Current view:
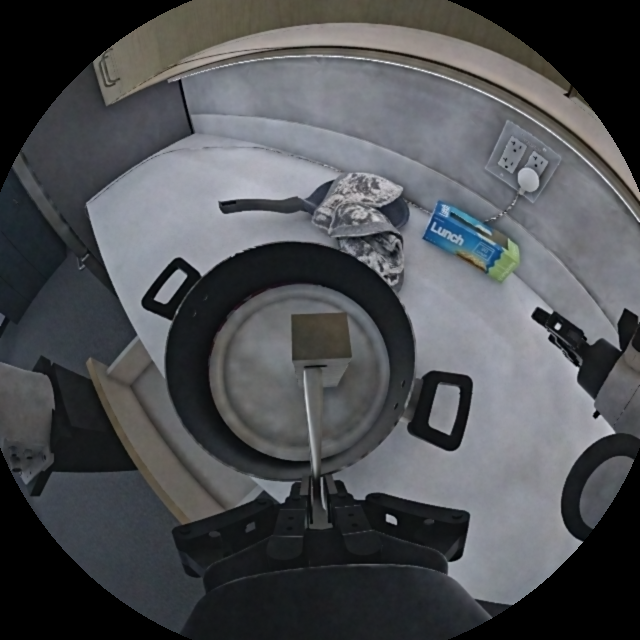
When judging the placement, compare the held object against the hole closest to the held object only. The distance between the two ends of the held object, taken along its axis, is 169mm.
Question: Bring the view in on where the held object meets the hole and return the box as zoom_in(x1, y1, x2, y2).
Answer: zoom_in(260, 340, 360, 440)
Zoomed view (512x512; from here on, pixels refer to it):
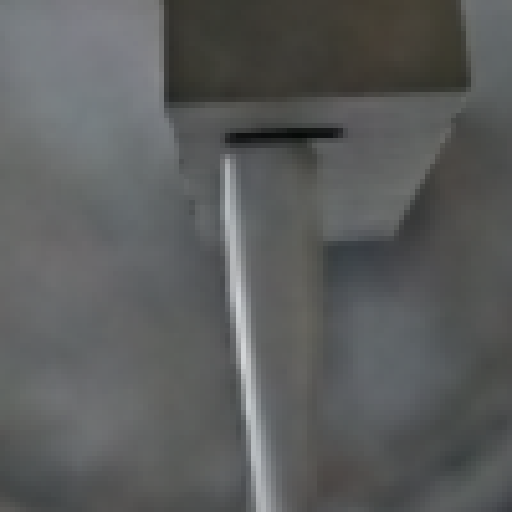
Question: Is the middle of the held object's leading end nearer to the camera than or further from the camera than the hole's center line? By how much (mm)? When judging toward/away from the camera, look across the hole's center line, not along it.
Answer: Can't tell exactly from this view: probably between 15 mm nearer and 3 mm nearer. I'd look again from closer, or from another side.
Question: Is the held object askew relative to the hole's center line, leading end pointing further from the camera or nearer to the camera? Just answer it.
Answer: nearer
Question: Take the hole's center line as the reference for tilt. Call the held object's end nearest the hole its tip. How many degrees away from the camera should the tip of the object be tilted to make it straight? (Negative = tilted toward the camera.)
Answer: 8°
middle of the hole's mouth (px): (284, 135)
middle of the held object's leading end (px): (268, 140)
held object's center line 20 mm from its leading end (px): (273, 278)
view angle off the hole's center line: 74°
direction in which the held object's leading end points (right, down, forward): [-0.04, -0.94, 0.33]
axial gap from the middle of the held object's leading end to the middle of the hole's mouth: 2 mm
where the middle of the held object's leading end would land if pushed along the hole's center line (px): (267, 126)
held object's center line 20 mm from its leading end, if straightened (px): (276, 276)
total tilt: 8°
